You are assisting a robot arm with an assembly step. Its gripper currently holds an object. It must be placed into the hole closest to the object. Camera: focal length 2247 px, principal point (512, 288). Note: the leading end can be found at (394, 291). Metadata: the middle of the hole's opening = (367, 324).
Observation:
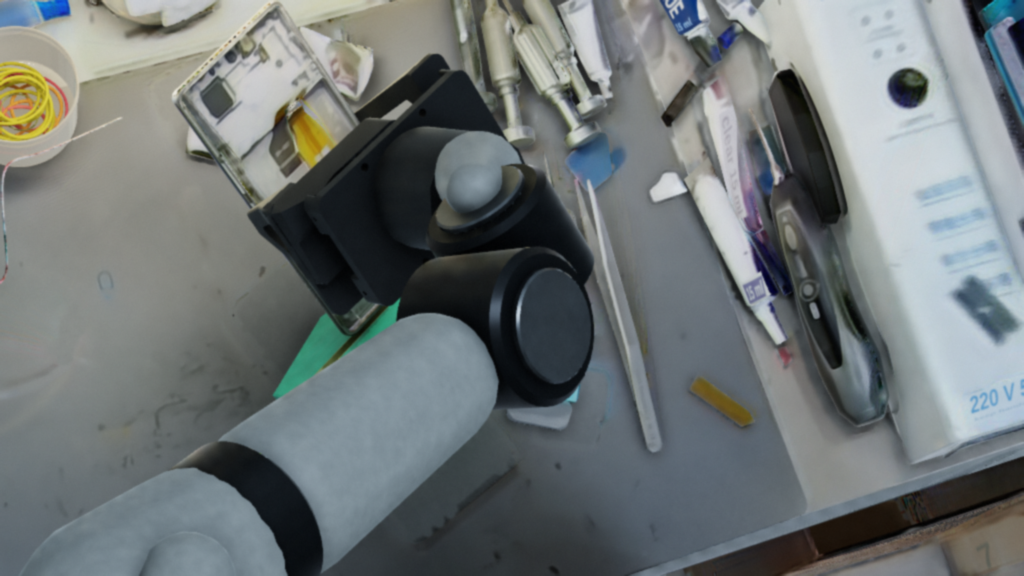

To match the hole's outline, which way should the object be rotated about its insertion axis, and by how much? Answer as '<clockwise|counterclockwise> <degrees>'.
clockwise 5

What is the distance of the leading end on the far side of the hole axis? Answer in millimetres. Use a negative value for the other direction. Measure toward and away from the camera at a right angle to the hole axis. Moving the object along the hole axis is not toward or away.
+2

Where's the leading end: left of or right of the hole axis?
right

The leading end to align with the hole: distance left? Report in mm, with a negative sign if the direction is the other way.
+21

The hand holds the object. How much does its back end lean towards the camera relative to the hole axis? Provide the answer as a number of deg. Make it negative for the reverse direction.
+8

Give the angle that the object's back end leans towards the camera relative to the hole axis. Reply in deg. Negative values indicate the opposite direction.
+8

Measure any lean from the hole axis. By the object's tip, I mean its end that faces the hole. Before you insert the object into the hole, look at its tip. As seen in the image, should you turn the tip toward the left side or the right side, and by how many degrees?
The right side, 5 degrees

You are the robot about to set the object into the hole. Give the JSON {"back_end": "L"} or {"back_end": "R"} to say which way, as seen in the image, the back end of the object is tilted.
{"back_end": "R"}

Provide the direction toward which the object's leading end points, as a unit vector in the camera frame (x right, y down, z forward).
[0.49, 0.73, 0.47]

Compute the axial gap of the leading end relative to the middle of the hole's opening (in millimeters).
3 mm

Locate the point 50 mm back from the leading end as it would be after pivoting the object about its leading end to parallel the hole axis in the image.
(333, 222)

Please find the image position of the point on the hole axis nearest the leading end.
(363, 320)

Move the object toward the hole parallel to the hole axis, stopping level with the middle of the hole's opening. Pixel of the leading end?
(397, 295)
